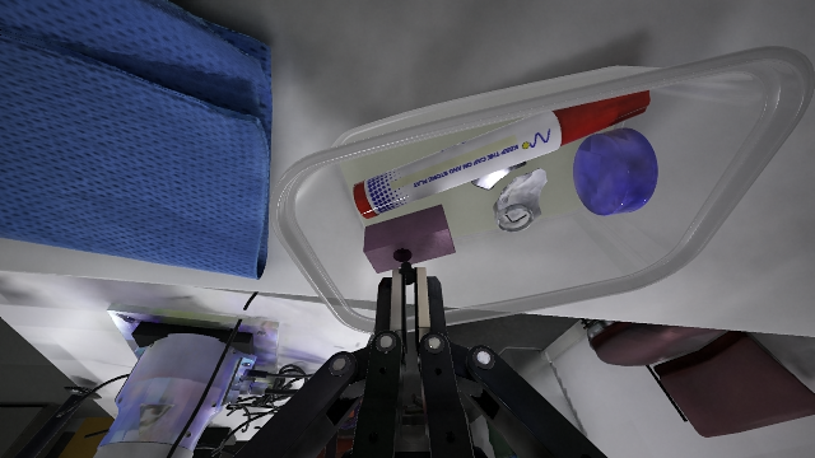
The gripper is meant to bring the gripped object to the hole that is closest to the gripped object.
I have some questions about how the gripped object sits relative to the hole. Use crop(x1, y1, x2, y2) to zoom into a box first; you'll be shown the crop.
crop(340, 220, 470, 350)
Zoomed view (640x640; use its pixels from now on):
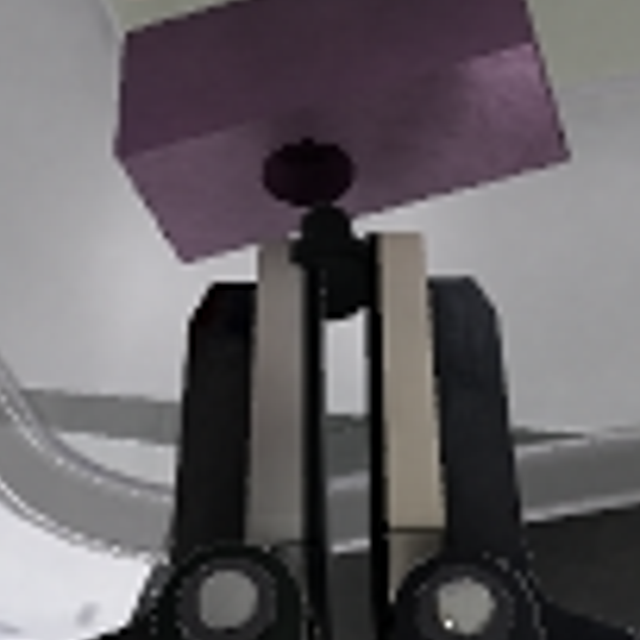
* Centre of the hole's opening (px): (307, 174)
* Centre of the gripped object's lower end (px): (325, 221)
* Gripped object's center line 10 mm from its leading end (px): (330, 280)
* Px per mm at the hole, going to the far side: 6.0
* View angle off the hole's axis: 46°
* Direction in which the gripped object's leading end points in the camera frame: [-0.05, -0.50, 0.86]
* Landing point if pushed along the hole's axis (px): (320, 173)
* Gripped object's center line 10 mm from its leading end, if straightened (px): (331, 293)
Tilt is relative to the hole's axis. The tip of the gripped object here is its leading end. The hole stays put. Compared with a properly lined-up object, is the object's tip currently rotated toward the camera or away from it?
The tip is rotated 11° away from the camera.
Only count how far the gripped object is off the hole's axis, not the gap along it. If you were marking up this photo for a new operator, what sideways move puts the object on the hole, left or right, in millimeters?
Left, 1.5 mm
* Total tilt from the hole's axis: 11°
